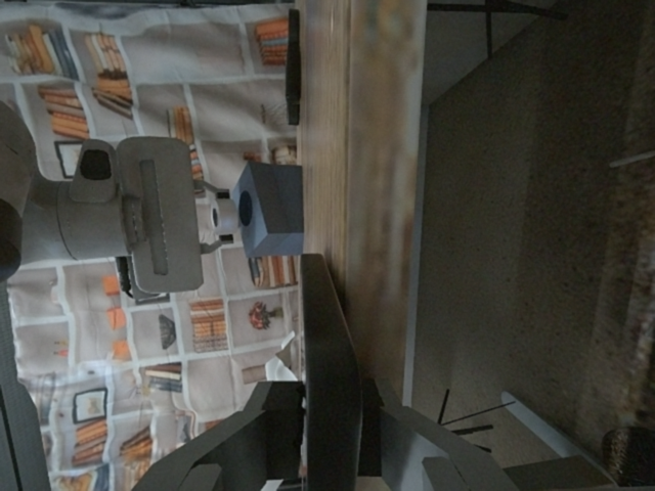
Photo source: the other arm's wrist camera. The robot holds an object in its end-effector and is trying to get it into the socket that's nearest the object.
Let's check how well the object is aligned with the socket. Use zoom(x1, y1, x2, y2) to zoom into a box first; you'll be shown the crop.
zoom(170, 160, 280, 270)
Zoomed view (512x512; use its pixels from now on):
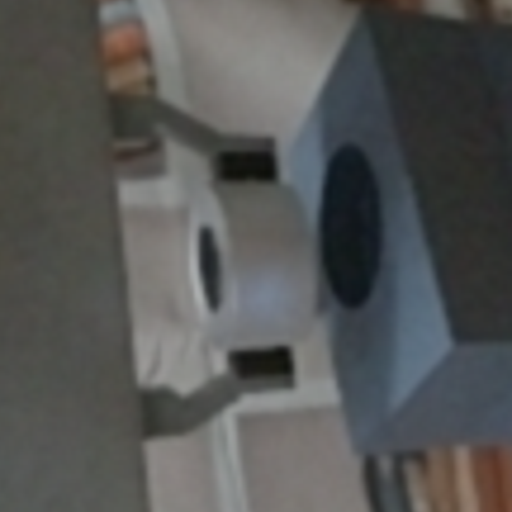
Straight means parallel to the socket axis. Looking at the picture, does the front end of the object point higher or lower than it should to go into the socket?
higher
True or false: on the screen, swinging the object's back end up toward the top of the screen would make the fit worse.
False
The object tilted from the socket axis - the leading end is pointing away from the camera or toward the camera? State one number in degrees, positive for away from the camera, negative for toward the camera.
-2
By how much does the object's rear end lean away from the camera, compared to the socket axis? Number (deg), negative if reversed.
2
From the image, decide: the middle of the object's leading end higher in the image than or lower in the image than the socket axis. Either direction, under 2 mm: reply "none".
lower
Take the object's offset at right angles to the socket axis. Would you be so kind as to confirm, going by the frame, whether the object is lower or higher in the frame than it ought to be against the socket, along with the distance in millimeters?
Lower, 12.5 mm
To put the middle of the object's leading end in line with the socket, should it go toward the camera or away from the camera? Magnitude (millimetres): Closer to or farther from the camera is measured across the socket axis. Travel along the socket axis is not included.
Hard to tell from this view: probably between 16.0 mm toward and 1.0 mm away. I'd look again from closer, or from another side.
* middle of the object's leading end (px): (290, 264)
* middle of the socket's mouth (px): (348, 227)
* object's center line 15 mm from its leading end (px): (242, 266)
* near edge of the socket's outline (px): (382, 227)
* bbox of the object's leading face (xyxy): [266, 182, 317, 344]
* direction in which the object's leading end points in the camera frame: [0.79, -0.11, 0.61]
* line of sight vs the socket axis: 69°
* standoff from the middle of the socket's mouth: 14.7 mm
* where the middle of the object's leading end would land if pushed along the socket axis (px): (335, 265)
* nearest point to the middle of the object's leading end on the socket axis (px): (303, 225)
